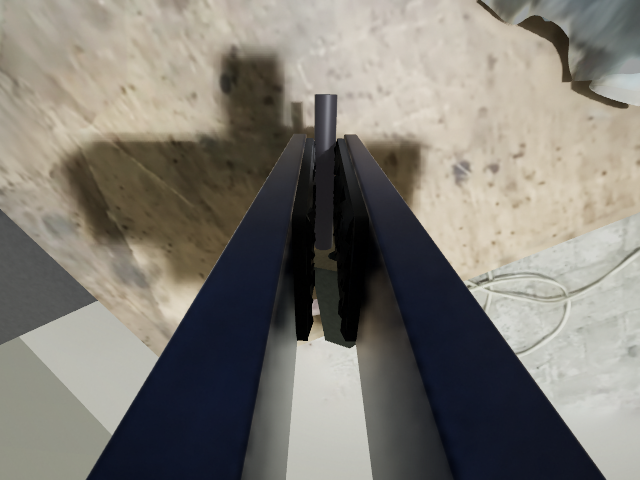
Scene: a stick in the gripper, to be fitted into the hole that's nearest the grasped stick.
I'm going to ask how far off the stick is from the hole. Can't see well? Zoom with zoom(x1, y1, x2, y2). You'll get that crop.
zoom(230, 150, 400, 320)
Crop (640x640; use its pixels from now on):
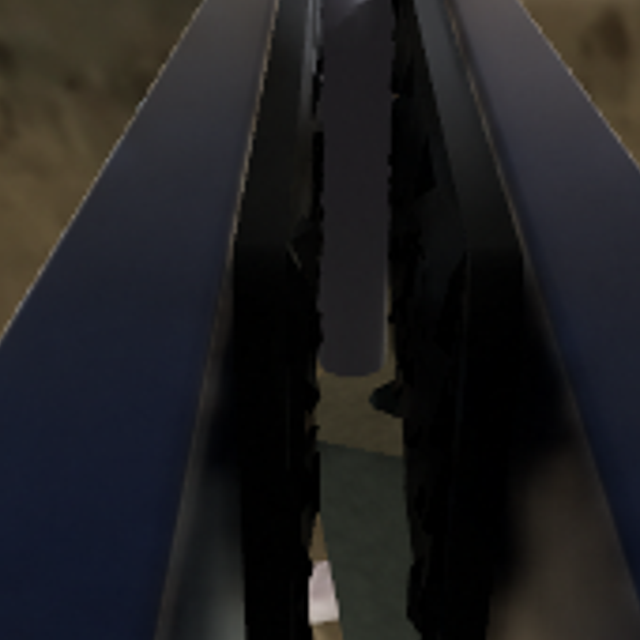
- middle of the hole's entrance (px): (403, 396)
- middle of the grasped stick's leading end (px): (351, 360)
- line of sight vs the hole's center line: 59°
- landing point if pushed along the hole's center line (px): (361, 424)
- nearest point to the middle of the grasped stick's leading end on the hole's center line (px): (395, 333)
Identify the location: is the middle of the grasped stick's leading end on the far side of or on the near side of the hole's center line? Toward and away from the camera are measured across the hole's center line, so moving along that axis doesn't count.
near side
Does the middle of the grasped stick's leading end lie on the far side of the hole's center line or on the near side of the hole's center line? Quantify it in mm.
near side, 3.8 mm
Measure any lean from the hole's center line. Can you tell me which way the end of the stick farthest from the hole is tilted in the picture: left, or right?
Right
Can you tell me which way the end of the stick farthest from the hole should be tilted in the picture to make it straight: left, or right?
Left
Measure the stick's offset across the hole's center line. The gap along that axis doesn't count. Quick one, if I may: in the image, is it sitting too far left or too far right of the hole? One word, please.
left
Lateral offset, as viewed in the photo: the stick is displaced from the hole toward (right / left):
Left
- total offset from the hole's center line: 5.7 mm
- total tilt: 9°
